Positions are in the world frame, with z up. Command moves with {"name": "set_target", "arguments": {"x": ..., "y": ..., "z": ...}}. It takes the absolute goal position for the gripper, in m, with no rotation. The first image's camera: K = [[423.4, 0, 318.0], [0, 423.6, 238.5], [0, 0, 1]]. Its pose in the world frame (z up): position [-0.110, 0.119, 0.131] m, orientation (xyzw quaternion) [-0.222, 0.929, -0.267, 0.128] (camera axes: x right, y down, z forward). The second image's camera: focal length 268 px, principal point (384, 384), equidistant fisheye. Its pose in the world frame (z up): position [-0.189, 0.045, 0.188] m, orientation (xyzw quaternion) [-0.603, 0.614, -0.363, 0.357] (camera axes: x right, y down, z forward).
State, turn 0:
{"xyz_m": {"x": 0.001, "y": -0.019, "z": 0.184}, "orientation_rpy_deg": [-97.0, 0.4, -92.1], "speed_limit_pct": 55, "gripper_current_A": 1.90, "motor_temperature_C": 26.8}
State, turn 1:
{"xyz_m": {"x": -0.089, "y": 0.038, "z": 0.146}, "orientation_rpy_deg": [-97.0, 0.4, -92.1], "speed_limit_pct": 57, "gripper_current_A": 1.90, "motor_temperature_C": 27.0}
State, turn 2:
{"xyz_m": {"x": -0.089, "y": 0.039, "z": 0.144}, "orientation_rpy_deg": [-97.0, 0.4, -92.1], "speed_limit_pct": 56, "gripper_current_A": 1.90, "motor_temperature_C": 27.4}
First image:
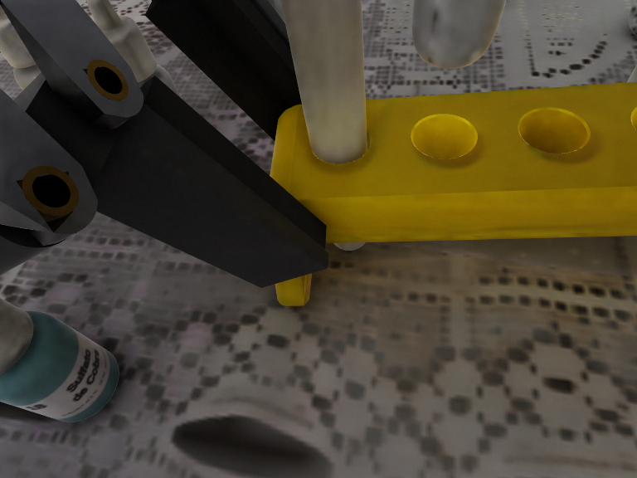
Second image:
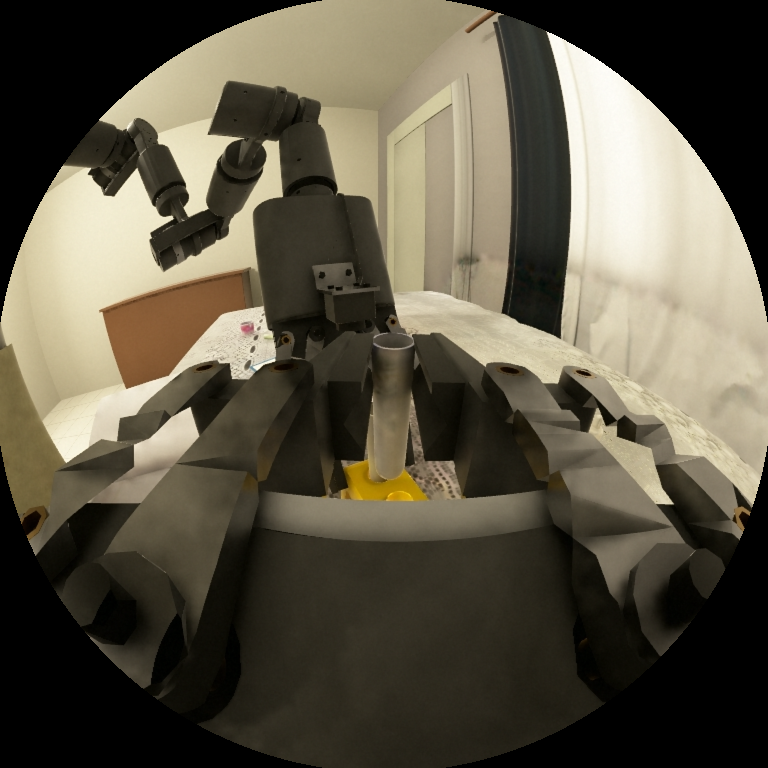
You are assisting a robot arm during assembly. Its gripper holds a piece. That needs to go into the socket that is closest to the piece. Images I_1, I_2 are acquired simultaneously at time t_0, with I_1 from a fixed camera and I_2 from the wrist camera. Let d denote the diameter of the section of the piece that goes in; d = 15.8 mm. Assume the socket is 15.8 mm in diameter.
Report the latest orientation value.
[-97.0, 0.4, -92.1]
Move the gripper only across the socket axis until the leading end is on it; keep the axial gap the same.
{"name": "set_target", "arguments": {"x": -0.089, "y": 0.032, "z": 0.144}}
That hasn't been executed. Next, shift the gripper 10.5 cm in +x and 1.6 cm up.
{"name": "set_target", "arguments": {"x": 0.016, "y": 0.039, "z": 0.160}}
